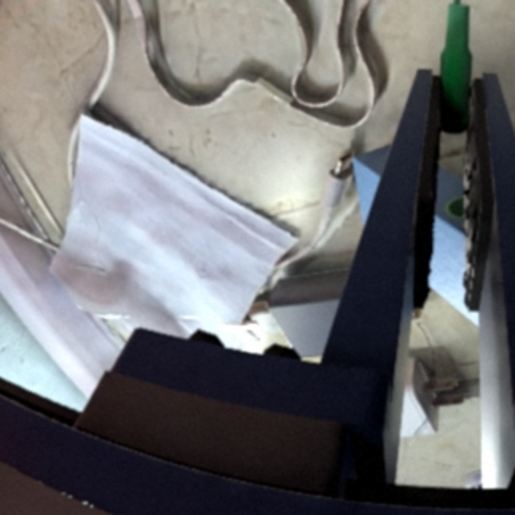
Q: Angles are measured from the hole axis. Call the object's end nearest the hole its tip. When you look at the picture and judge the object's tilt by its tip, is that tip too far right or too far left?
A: The tip is too far left.

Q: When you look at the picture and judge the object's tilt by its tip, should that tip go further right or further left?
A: The tip should go further right.

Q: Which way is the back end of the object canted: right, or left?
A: It's canted right.

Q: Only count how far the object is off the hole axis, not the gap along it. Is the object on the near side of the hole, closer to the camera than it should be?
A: Yes

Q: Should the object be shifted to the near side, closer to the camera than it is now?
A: No

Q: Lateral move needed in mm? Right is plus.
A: 2.6 mm

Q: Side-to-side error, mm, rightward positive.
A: -2.6 mm
